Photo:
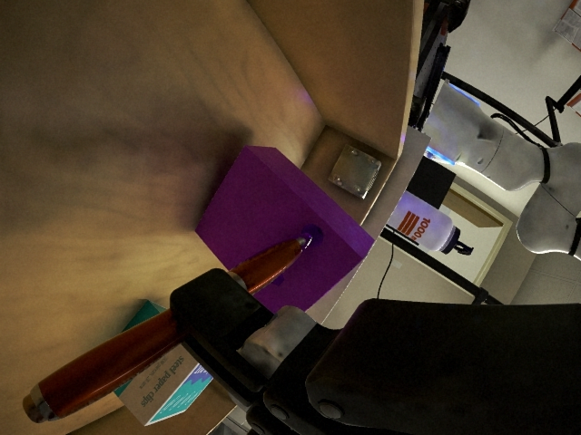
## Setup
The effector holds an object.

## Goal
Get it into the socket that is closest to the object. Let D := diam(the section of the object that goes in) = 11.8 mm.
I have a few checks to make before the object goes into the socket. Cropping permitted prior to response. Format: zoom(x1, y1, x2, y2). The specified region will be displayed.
zoom(240, 200, 340, 300)
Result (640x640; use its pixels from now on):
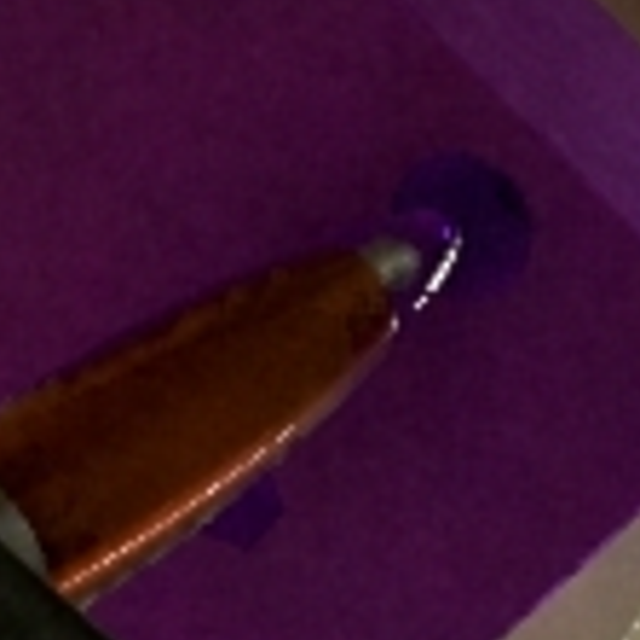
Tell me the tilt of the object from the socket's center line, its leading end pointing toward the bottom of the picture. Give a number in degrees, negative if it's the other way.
-7
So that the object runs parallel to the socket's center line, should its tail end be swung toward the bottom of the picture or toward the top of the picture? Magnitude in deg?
up, 7°
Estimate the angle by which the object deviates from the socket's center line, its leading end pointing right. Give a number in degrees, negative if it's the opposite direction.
7
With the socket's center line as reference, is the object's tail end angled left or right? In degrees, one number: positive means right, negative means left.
-7
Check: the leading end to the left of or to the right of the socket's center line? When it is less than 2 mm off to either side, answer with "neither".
neither
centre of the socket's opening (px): (459, 228)
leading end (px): (441, 233)
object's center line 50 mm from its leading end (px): (11, 521)
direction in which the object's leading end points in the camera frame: [0.55, -0.28, 0.78]
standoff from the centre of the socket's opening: 2.1 mm
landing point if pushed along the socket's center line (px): (451, 227)
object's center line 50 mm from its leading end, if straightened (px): (91, 455)
